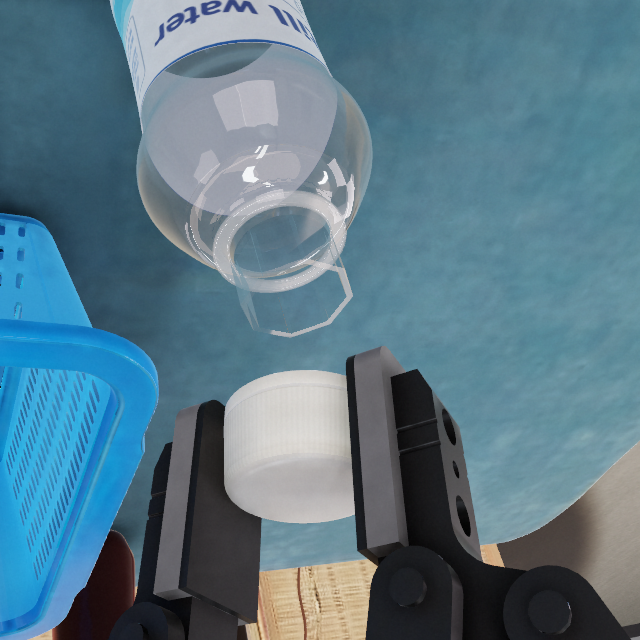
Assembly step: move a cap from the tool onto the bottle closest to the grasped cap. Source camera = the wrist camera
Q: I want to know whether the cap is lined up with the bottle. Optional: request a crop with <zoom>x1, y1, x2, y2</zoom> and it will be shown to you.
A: <zoom>130, 190, 460, 520</zoom>
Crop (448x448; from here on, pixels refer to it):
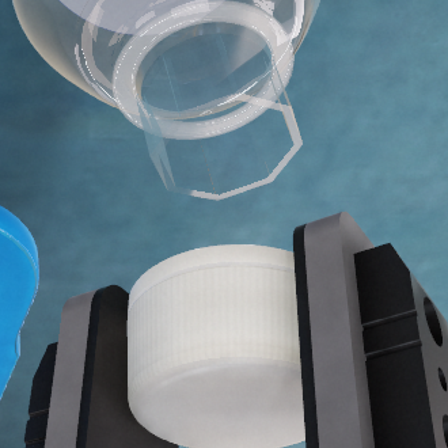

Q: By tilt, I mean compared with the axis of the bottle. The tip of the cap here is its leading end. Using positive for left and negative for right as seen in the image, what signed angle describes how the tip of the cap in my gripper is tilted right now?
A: -13°

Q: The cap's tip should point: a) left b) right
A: a

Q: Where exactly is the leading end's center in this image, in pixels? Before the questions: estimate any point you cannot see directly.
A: (237, 302)

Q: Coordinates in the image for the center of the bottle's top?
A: (228, 149)

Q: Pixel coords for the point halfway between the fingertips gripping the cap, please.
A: (232, 323)

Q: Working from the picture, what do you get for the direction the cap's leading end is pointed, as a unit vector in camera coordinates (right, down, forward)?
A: [-0.02, -0.79, 0.62]

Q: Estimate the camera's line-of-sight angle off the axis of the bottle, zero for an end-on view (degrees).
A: 50°

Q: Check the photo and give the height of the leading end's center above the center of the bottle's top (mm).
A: 28.4 mm

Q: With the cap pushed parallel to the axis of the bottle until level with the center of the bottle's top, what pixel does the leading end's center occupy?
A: (195, 156)

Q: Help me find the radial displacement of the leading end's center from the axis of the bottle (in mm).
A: 5.4 mm
